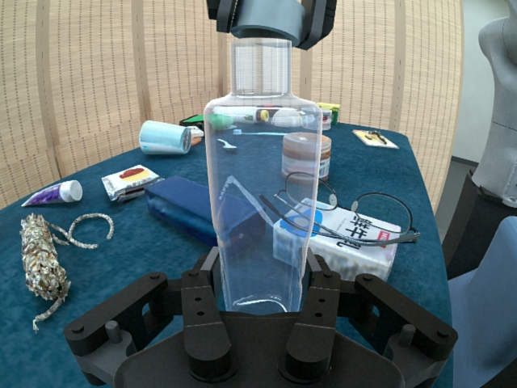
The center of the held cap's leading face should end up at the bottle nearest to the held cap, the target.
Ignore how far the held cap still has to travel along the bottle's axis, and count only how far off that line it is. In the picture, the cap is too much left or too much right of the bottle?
Too much right
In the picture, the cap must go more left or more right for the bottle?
More left
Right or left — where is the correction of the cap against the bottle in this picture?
Left
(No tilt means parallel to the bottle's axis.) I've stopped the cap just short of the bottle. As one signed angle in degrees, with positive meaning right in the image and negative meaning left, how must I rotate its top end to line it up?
-11°
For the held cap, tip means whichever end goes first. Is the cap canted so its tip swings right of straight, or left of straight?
Left
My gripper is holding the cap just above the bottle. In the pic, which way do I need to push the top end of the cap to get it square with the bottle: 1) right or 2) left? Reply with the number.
2
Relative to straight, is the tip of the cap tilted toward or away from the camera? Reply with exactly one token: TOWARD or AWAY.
TOWARD
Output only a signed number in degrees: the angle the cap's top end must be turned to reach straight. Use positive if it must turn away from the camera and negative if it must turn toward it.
-7
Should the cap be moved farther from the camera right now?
No
